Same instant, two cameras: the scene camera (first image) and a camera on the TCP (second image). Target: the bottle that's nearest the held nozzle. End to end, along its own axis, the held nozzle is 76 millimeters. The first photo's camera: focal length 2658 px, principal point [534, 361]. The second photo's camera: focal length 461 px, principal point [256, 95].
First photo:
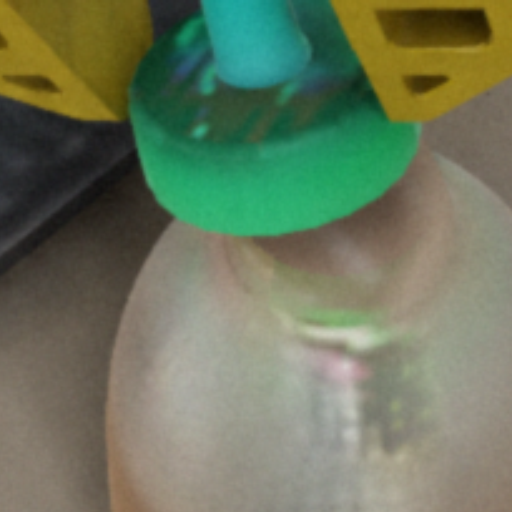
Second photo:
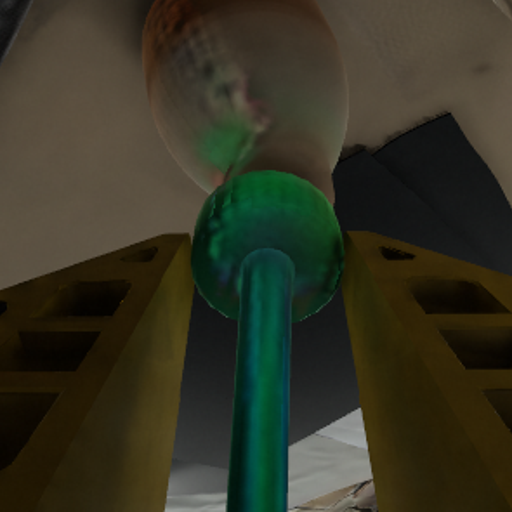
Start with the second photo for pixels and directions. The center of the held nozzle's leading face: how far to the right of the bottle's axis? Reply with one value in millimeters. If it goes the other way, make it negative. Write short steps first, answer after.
Leading end at [266, 232], bottle at [286, 208]
Gap along the axis ≈ 6.1 mm
Pushed straight on, it lands at [261, 211]
Its miss has a component of 24.1 px to the left
Scale that way ≈ 4.25 px/mm
Offset = 24.1 / 4.25 = 5.7 mm
Answer: -5.7
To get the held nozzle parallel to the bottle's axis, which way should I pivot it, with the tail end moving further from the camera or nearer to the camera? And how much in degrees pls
19° further
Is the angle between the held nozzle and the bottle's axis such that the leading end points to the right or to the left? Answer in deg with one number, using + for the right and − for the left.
7
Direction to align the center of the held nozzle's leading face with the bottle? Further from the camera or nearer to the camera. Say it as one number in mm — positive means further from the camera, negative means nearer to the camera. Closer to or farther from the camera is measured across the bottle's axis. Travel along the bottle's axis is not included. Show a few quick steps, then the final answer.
The second photo: leading end at [266, 232], bottle at [286, 208]
The first photo: leading end at [284, 149], bottle at [336, 186]
Let g be the gap along the axis, d the offset away from the second photo's camera, and s the offset to the right in the second photo
s ≈ -5.7 mm
In the second photo it looks 3.7 mm out along the axis: 0.77 g + 0.64 d + 0.02 s = 3.7
In the first photo it looks 4.6 mm out along the axis: 0.54 g - 0.84 d - 0.03 s = 4.6
Solving: g = 6.1 mm, d = -1.4 mm
Answer: 1.4
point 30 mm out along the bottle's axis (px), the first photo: [324, 32]
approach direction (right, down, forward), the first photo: [-0.02, 0.48, 0.87]
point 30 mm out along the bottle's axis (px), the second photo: [323, 332]
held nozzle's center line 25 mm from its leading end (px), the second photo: [267, 318]
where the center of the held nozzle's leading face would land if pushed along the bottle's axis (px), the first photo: [287, 178]
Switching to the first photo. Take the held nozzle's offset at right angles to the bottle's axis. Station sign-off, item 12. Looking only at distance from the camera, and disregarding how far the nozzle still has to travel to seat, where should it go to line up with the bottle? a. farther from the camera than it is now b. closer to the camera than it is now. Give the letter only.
b
